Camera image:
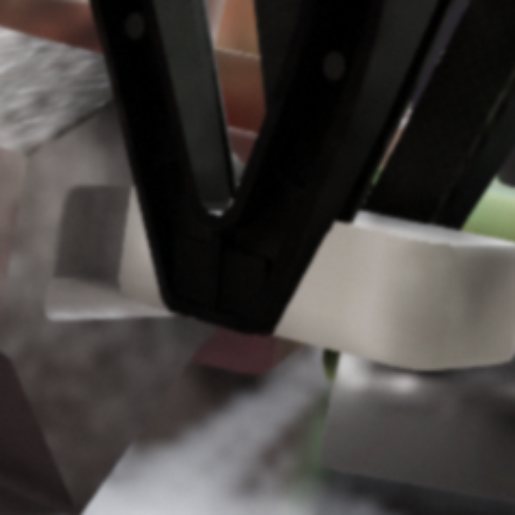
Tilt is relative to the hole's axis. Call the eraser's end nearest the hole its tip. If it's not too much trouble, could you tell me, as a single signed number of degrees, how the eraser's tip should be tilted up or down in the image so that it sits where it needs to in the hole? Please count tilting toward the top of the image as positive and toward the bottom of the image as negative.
+4°

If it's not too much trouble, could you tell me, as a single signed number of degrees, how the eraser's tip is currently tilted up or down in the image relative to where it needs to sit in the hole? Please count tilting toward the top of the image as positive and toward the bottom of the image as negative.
-4°

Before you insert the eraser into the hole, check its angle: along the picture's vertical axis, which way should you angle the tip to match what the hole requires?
Up

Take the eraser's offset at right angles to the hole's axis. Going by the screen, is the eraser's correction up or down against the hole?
The correction is down on the screen.

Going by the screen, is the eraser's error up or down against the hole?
The error is up on the screen.

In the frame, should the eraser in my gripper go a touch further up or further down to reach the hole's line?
down
